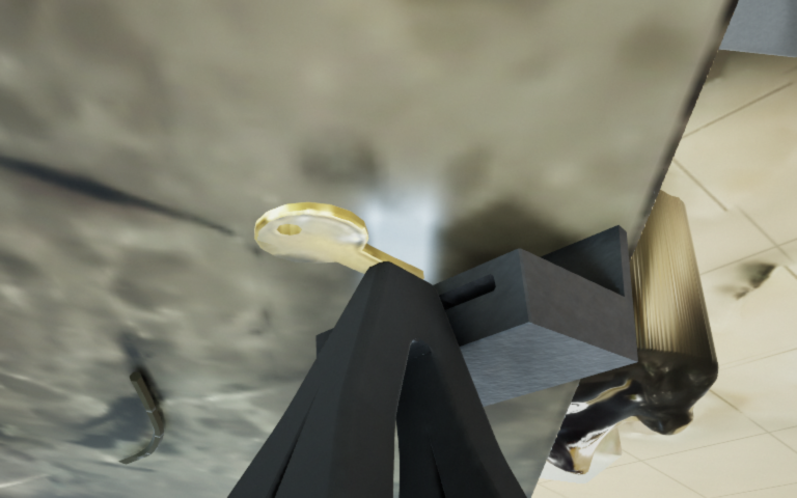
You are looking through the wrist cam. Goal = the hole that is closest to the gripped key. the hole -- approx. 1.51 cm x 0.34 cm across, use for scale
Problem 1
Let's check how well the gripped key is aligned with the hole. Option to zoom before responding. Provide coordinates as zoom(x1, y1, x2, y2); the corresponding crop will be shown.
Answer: zoom(170, 100, 530, 460)
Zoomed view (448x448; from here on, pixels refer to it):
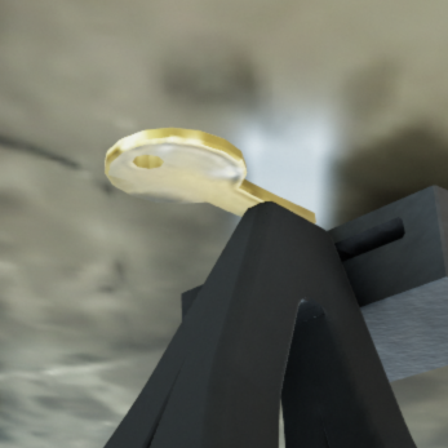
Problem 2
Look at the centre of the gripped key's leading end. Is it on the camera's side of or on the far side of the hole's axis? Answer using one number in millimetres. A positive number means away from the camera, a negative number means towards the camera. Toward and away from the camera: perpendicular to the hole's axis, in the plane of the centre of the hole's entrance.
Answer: 9
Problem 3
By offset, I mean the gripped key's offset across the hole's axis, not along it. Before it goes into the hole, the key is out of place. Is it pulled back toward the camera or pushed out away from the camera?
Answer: Pushed out
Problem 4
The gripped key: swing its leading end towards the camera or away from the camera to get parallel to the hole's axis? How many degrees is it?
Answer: 1 degree away
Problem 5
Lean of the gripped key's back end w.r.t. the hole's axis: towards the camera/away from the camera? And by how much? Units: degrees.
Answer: 1 degree away
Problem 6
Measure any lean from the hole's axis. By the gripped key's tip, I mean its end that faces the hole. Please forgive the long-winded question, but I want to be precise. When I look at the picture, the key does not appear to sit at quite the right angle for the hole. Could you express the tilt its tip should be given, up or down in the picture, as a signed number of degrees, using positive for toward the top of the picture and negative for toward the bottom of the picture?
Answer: +3°
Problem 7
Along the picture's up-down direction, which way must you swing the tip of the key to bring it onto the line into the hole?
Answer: Upward
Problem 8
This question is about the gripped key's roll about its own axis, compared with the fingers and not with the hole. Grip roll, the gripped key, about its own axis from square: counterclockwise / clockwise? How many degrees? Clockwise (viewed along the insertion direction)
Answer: 0 degrees
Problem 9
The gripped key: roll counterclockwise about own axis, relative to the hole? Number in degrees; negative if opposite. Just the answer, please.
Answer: -1
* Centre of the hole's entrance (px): (364, 242)
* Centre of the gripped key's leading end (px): (302, 225)
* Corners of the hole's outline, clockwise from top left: (325, 247), (402, 215), (405, 236), (327, 267)
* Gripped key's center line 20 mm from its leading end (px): (204, 181)
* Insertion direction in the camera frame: [0.69, 0.28, 0.67]
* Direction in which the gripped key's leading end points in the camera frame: [0.69, 0.33, 0.65]
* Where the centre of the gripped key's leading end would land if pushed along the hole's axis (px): (324, 233)
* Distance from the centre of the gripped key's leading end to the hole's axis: 9 mm
